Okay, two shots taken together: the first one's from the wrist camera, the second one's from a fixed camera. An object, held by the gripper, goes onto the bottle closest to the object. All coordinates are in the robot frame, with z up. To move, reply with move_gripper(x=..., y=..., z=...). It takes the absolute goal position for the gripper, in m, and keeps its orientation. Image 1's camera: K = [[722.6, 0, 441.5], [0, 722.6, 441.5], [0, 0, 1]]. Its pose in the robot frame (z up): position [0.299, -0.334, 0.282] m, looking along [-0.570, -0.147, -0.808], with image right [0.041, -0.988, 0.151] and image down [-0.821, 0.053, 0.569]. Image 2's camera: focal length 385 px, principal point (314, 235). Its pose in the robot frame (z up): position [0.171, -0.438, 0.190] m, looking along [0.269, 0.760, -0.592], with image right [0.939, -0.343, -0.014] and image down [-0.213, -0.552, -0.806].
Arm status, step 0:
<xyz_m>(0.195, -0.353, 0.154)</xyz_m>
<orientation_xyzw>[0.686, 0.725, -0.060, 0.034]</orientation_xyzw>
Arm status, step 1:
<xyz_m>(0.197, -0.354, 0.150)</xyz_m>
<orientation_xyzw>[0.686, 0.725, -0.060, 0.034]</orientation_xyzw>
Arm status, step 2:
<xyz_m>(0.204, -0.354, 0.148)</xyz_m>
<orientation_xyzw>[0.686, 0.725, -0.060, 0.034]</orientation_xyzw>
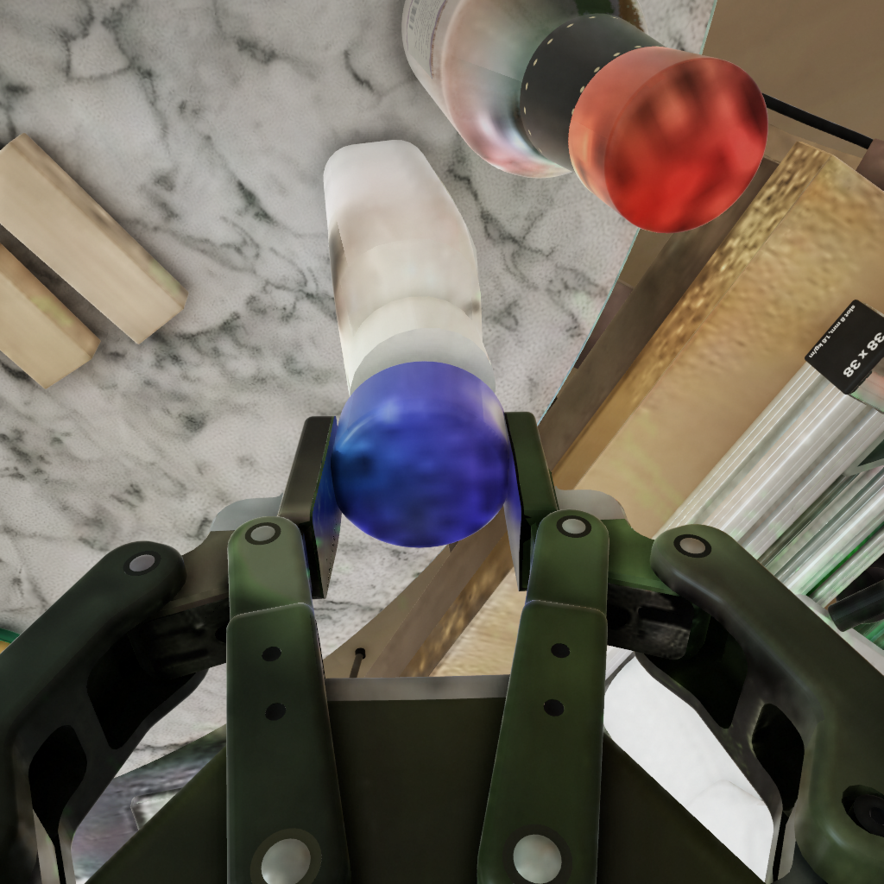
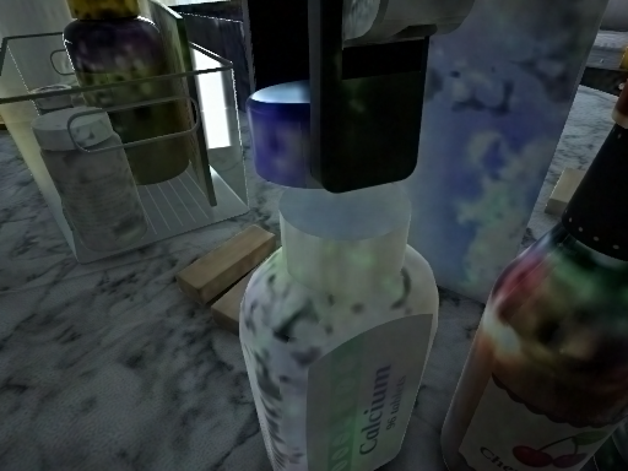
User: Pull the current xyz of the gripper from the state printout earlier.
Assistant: (0.204, -0.354, 0.148)
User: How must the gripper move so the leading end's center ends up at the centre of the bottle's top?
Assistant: move_gripper(x=0.207, y=-0.356, z=0.136)
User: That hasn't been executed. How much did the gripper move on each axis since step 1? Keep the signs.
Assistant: (0.007, 0.000, -0.002)
